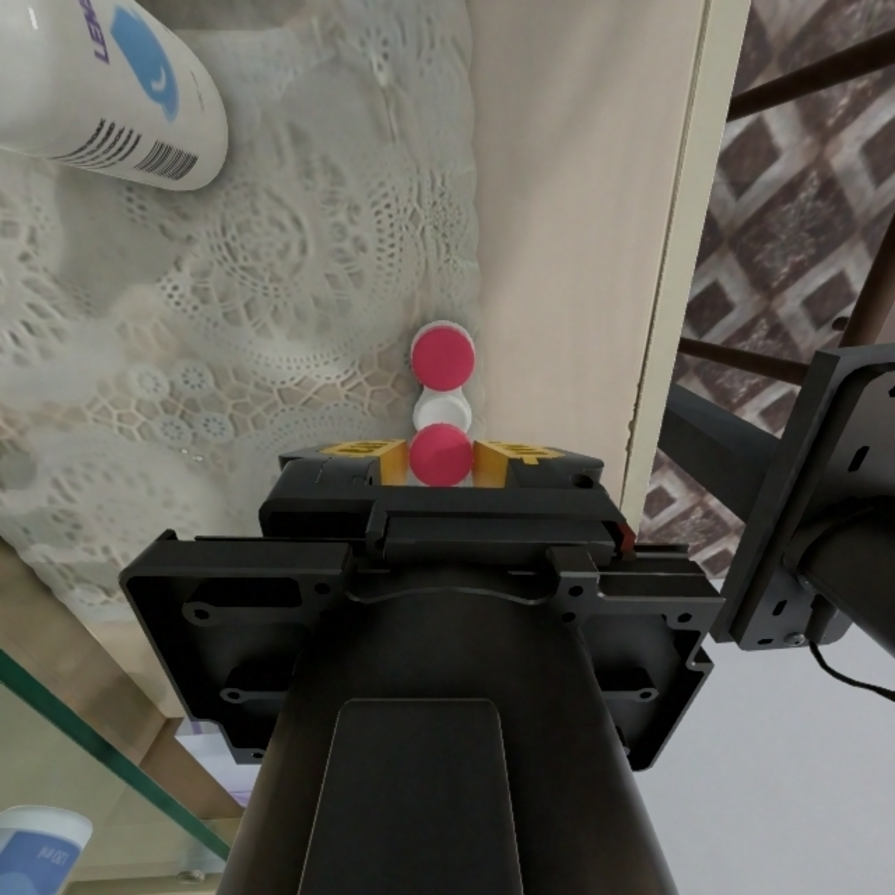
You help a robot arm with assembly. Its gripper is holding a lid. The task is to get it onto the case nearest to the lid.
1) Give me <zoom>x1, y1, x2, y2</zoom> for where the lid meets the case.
<zoom>370, 380, 520, 530</zoom>
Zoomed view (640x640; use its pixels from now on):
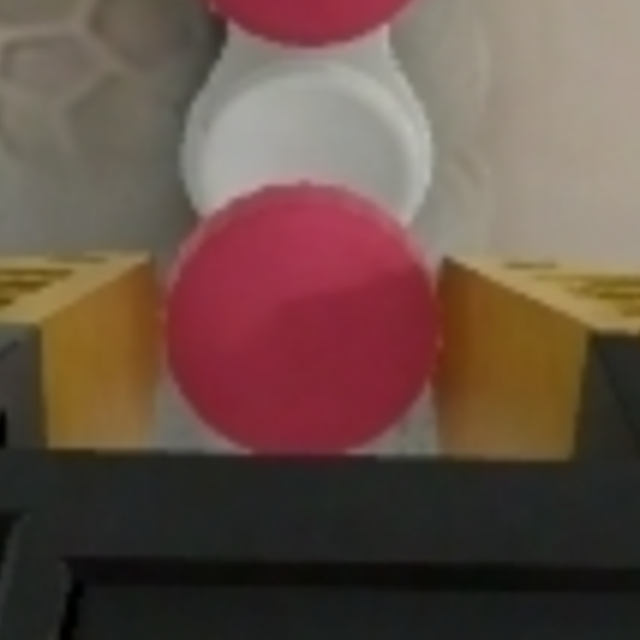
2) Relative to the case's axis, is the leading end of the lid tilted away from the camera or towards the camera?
away
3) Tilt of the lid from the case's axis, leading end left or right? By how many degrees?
left, 0.7 degrees
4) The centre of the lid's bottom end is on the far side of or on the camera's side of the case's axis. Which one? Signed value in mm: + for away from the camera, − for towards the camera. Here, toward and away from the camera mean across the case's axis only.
+5
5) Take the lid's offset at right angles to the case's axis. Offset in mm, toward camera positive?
-5 mm
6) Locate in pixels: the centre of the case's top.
(307, 180)
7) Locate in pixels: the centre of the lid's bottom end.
(301, 310)
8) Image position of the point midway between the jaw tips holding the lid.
(301, 322)
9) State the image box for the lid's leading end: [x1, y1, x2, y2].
[164, 180, 436, 433]
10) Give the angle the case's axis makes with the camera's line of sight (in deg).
24.5 degrees
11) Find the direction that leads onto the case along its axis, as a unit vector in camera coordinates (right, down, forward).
[-0.02, -0.48, 0.88]
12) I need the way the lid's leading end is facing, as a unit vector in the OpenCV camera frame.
[-0.03, -0.35, 0.94]
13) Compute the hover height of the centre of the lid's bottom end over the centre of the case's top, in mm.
22 mm
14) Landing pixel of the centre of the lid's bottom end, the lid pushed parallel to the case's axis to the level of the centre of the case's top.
(300, 218)
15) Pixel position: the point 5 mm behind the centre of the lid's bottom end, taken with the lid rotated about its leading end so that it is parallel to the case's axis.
(301, 334)
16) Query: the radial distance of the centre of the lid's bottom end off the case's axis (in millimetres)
5 mm
